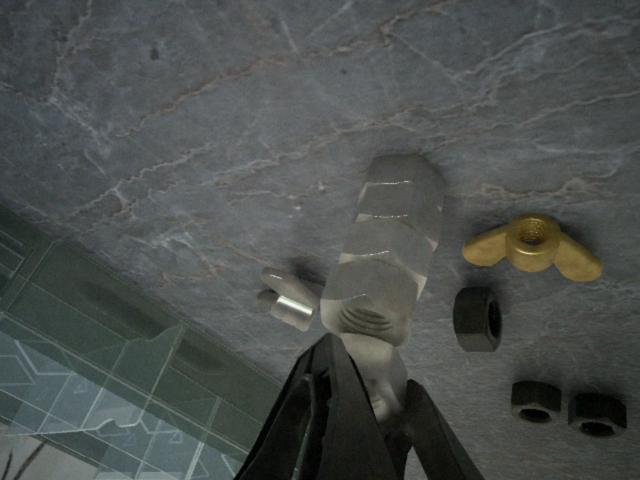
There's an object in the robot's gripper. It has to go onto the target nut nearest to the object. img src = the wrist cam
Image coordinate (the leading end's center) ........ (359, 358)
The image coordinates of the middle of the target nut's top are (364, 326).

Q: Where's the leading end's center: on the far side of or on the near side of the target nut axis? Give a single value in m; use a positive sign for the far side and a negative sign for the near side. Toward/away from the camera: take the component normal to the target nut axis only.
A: 0.0115
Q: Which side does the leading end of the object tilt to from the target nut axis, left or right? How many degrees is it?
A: 4° left
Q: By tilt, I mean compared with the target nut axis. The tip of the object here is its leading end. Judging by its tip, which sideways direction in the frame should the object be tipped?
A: Right
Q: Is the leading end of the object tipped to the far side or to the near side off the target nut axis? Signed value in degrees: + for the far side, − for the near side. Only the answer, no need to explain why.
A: 8
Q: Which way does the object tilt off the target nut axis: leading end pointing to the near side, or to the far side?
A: far side
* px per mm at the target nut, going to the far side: 1.8
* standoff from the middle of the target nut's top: 0.0037 m
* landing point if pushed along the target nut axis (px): (362, 346)
